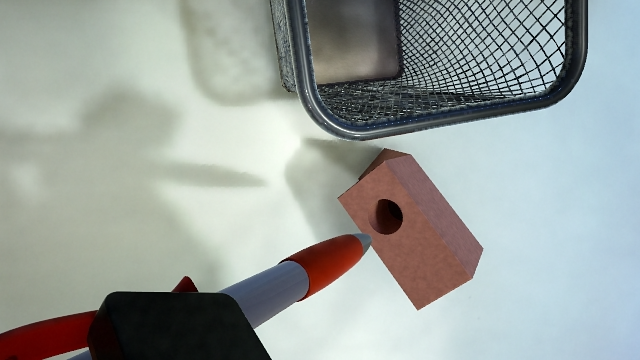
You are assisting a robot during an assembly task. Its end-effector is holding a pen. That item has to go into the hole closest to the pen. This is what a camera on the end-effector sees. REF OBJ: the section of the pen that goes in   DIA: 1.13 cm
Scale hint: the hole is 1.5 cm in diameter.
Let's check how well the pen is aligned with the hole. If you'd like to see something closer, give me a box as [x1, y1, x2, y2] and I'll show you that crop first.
[310, 170, 440, 300]
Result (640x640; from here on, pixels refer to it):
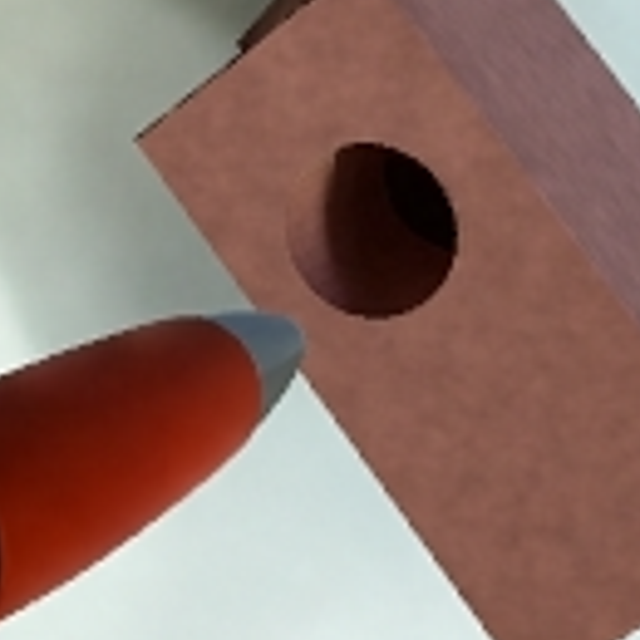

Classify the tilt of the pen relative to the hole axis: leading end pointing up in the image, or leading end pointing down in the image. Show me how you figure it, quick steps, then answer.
Leading end at (279,342)
30 mm back along its center line: (114,432)
If it were straight, that would be at (114,458)
The difference has a component of 25.2 px up in the image
At about 15.96 px/mm, that's 25.2 / 15.96 = 1.6 mm
Its tail end leans asin(1.6 / 30) = 3° that way, so its leading end points down in the image
So: Down

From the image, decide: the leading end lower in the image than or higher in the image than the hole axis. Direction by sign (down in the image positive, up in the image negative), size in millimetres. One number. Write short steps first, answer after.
Leading end at (279,342), hole at (369,230)
Gap along the axis ≈ 24.5 mm
Pushed straight in, it lands at (378,274)
Its miss has a component of 42.4 px down in the image
Scale that way ≈ 11.71 px/mm
Offset = 42.4 / 11.71 = 3.6 mm
So: +3.6

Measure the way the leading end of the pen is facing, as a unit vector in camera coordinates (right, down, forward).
[0.43, -0.06, 0.90]

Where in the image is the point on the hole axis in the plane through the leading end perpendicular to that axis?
(269,293)
